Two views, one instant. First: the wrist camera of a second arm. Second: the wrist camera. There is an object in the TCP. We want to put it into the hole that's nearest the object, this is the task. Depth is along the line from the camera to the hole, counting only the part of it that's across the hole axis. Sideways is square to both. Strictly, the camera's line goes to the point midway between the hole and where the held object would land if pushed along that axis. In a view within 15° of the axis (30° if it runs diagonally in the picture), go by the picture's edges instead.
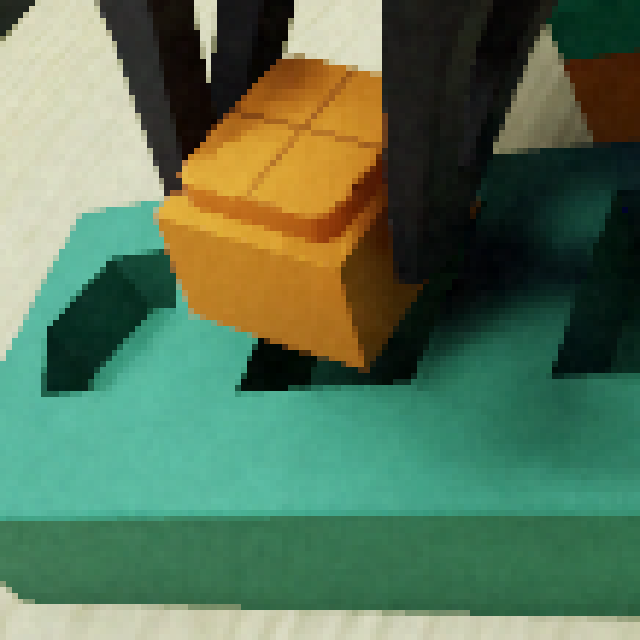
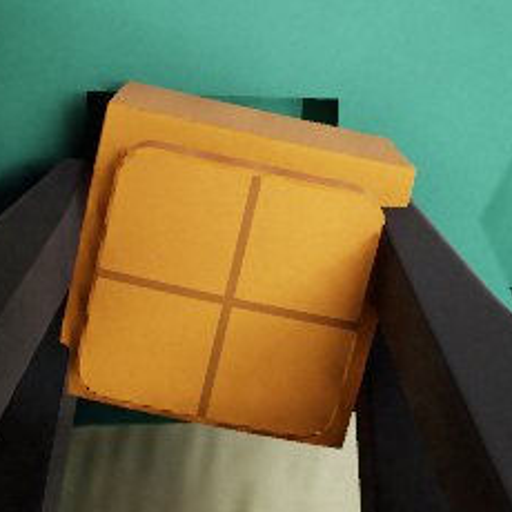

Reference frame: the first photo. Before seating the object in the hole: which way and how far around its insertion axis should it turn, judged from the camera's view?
counterclockwise 9.5°
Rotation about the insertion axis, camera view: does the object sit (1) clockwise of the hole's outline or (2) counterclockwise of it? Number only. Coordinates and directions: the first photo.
1
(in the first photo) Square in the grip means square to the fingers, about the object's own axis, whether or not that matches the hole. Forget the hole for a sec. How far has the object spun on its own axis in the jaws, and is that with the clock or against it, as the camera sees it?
9.5 degrees with the clock
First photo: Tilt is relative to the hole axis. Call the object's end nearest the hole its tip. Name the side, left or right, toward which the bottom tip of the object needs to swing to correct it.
right
